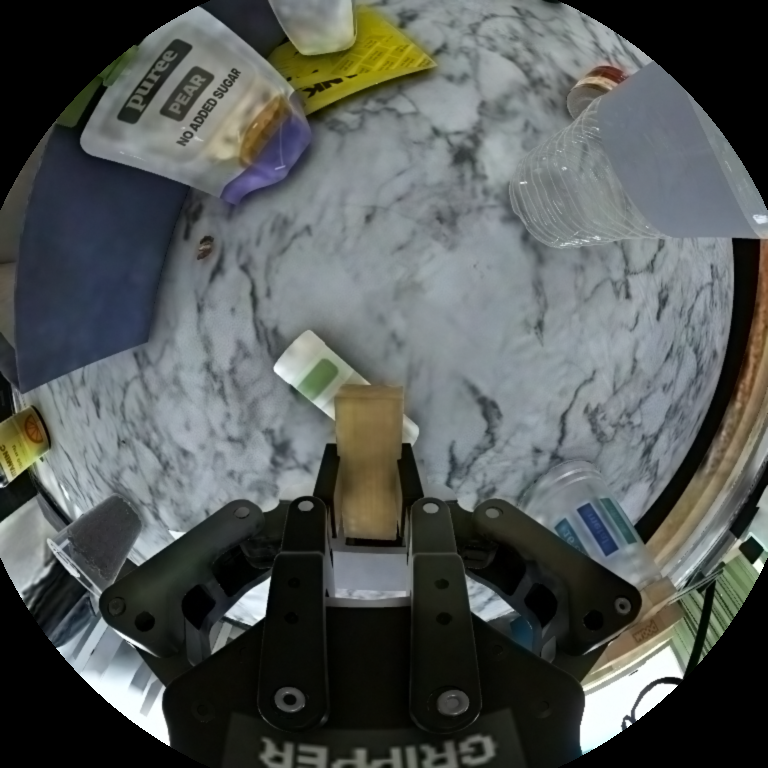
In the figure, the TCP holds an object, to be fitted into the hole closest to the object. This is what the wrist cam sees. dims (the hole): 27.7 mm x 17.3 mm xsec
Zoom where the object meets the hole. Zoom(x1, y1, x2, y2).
zoom(250, 360, 470, 580)
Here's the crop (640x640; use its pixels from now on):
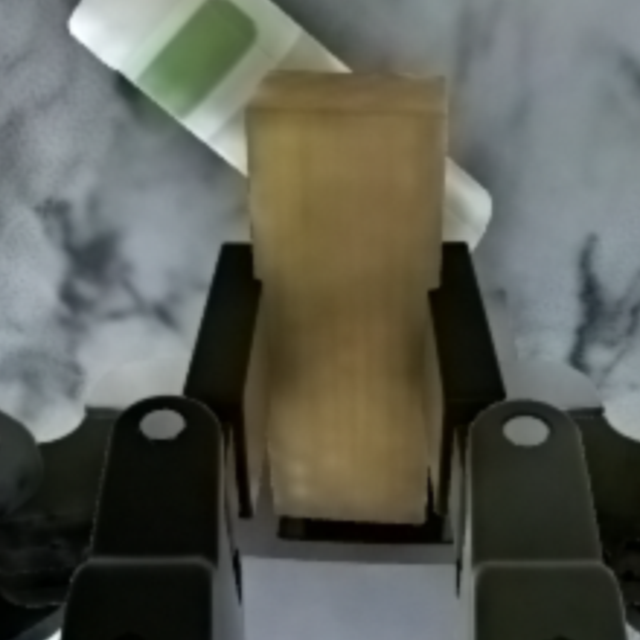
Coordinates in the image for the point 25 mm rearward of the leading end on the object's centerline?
(351, 385)
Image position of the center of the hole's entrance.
(370, 502)
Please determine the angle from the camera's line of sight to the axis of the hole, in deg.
41 deg
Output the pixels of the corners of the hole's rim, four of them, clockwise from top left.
(297, 465), (448, 469), (451, 540), (286, 535)
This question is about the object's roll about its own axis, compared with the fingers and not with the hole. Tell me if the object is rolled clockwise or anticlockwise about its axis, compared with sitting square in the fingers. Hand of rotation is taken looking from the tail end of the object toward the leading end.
clockwise
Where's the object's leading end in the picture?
(352, 491)
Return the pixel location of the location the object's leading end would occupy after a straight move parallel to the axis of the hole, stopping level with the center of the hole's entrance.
(353, 502)
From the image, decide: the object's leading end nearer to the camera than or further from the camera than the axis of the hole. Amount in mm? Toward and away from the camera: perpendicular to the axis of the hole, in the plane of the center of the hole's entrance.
further, 0.1 mm
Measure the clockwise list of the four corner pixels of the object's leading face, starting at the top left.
(287, 457), (426, 465), (424, 526), (274, 516)
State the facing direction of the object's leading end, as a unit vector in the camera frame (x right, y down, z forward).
[-0.02, 0.94, 0.33]
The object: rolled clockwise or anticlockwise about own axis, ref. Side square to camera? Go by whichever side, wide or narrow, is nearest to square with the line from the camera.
clockwise
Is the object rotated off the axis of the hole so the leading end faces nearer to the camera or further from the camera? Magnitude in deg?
0 deg
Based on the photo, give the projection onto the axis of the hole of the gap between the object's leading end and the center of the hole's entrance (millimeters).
3.1 mm
